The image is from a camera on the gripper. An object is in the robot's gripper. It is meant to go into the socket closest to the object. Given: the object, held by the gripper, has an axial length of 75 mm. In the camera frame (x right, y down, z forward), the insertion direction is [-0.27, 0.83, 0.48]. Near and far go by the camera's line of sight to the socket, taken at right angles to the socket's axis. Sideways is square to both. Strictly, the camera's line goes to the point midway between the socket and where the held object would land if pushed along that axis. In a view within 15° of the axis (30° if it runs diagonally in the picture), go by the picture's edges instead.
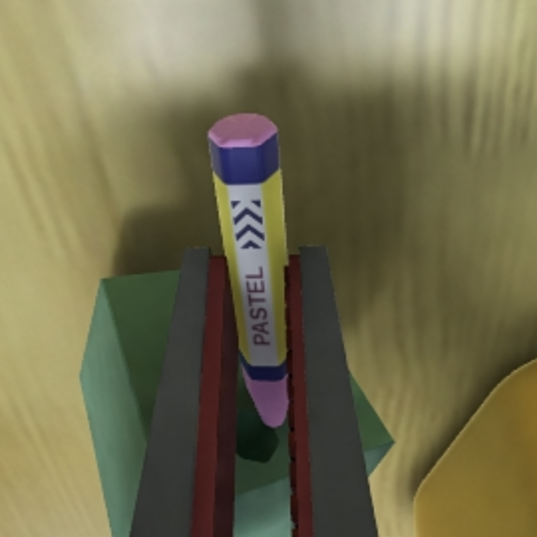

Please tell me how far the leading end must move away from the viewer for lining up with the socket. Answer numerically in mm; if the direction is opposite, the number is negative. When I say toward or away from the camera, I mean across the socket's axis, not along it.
-4.5

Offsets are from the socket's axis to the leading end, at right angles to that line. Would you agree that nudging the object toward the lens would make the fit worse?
No

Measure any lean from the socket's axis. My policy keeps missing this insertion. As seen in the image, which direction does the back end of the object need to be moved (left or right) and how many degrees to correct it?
Right, 20 degrees
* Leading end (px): (273, 417)
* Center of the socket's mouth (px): (253, 435)
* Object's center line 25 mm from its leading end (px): (265, 341)
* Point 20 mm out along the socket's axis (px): (281, 381)
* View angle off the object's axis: 34 deg
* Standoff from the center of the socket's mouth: 3.3 mm
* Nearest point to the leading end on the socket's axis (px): (257, 427)
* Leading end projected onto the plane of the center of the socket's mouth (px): (269, 425)
